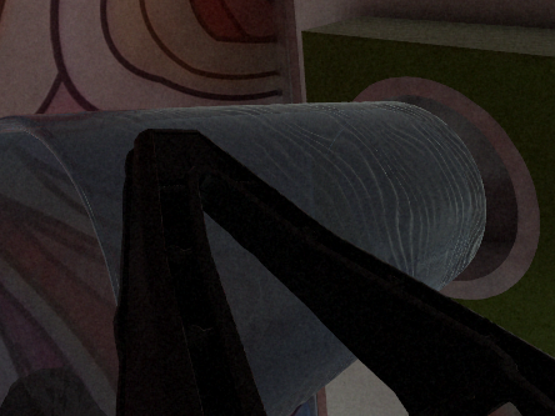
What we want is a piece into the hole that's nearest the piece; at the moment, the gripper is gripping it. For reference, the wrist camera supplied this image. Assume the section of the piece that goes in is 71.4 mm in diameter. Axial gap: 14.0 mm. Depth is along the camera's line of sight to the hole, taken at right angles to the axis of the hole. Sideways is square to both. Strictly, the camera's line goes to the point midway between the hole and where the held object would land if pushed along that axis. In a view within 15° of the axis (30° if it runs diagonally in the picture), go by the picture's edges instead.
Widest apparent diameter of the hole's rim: 205 px
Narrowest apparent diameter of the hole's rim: 145 px
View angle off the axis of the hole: 42°
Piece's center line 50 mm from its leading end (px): (312, 222)
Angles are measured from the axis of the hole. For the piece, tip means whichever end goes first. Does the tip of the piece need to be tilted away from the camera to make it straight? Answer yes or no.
no
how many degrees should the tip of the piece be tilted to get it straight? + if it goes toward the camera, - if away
+11°
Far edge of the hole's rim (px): (367, 221)
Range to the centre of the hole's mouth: 23.2 cm
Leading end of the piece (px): (397, 191)
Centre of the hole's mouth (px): (422, 187)
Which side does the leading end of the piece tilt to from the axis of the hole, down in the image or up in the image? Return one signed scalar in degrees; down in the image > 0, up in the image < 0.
6
